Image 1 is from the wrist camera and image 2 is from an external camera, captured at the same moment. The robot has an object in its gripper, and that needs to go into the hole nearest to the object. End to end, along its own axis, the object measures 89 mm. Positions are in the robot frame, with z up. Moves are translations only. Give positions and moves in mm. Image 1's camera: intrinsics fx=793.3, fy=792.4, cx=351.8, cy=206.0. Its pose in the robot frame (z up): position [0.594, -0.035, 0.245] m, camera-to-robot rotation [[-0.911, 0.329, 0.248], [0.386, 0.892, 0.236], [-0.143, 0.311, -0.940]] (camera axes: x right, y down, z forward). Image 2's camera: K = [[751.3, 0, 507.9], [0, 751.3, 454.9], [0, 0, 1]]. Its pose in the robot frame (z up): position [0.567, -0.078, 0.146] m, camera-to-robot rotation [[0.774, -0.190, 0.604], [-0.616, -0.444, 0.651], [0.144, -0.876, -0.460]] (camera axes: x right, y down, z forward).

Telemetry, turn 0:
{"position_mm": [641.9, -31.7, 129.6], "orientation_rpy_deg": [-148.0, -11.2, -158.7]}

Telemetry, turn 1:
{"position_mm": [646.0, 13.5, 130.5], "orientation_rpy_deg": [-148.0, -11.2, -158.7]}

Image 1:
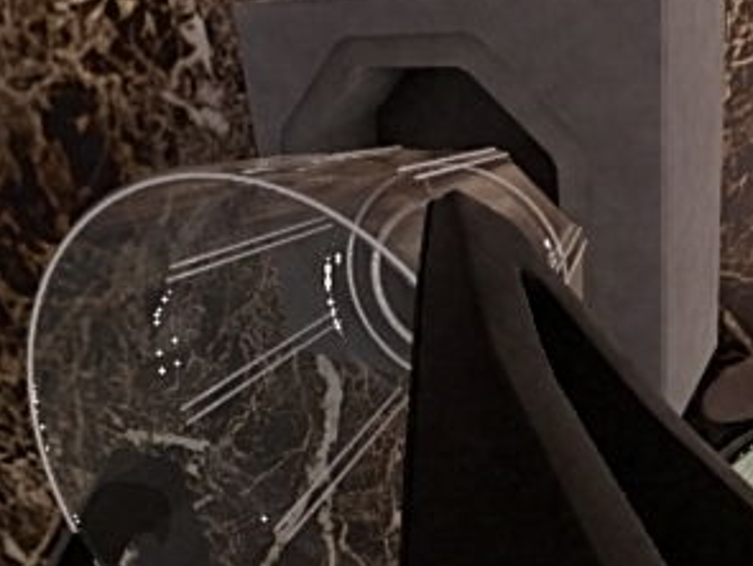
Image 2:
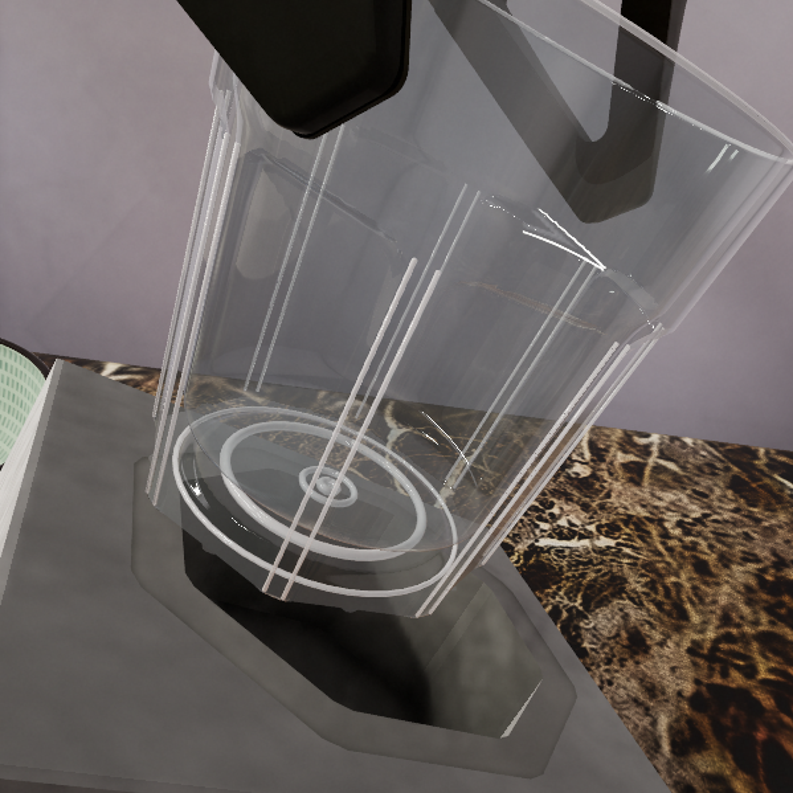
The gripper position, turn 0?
[641.9, -31.7, 129.6]
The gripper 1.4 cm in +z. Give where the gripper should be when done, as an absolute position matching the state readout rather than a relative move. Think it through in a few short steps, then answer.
Now at [646.0, 13.5, 130.5]
Move by [0.0, 0.0, 14.0]
x: 646.0 + 0.0 = 646.0
y: 13.5 + 0.0 = 13.5
z: 130.5 + 14.0 = 144.5
So: [646.0, 13.5, 144.5]
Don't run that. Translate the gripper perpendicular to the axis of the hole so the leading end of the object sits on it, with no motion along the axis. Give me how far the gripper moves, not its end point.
[6.6, -15.5, -5.0]
